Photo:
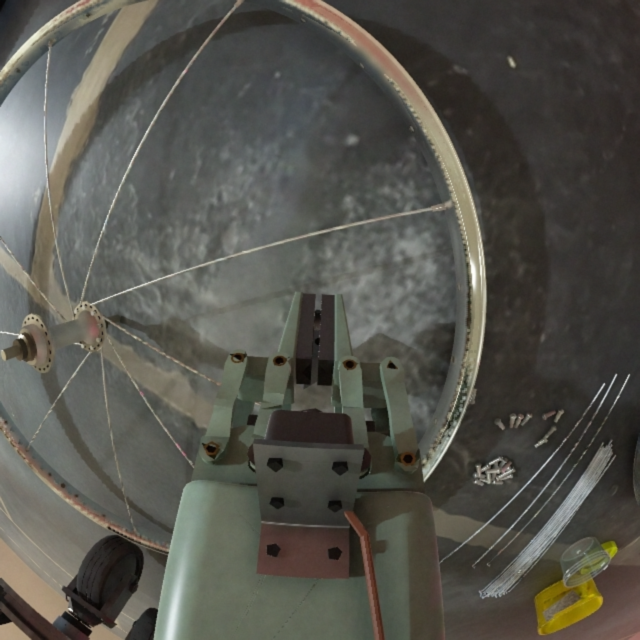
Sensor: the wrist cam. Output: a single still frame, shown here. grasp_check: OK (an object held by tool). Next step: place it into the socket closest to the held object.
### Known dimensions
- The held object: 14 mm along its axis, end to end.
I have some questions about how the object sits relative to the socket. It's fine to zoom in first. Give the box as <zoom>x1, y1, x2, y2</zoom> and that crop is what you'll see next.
<zoom>250, 280, 350, 380</zoom>
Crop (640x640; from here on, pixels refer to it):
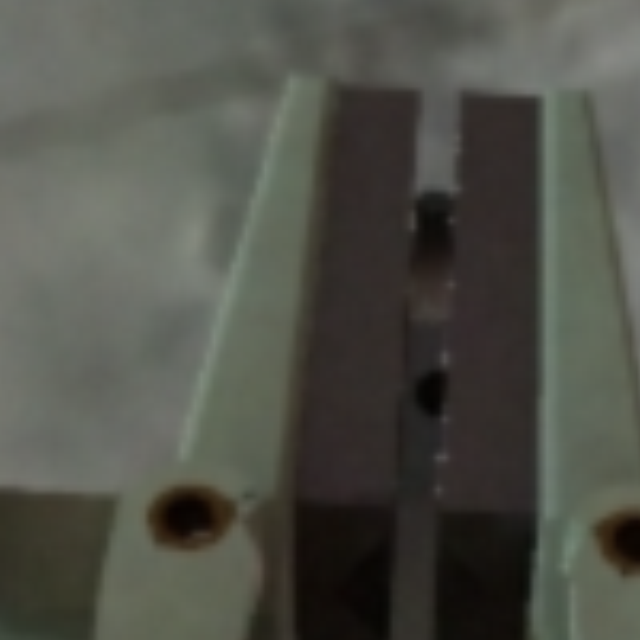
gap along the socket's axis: 7.9 mm
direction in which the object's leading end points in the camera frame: [-0.05, 0.76, 0.65]
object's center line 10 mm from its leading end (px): (433, 229)
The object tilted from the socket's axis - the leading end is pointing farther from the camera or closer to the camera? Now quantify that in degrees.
0°
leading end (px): (428, 306)
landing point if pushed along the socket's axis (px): (422, 364)
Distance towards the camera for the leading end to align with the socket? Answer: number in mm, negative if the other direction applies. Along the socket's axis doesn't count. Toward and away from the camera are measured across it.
4.1
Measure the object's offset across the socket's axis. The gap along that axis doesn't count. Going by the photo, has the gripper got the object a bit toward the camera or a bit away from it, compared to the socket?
A bit away from the camera, 4.1 mm.
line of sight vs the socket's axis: 45°
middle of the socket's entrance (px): (447, 394)
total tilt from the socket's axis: 1°
